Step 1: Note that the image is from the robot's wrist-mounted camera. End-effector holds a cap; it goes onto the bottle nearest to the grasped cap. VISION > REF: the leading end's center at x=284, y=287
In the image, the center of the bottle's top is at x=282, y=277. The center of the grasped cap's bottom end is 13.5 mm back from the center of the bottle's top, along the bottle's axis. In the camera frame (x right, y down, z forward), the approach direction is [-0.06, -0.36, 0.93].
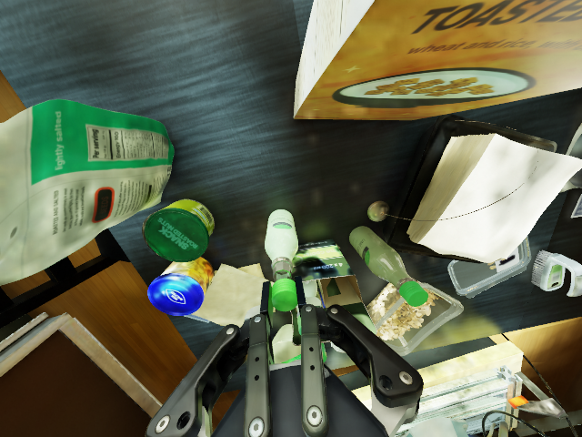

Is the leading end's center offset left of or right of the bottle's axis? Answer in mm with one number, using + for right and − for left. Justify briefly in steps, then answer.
Leading end at x=284, y=287, bottle at x=282, y=277
Gap along the axis ≈ 13.5 mm
Pushed straight on, it lands at x=284, y=278
Its miss has a component of 2.0 px right
Scale that way ≈ 0.93 px/mm
Offset = 2.0 / 0.93 = 2.2 mm
Answer: +2.2
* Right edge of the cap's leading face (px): x=297, y=287
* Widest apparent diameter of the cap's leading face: 25 px
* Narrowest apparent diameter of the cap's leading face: 20 px
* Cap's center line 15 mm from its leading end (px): x=285, y=299
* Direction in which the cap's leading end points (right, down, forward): [-0.06, -0.34, 0.94]
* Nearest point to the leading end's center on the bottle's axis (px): x=282, y=286
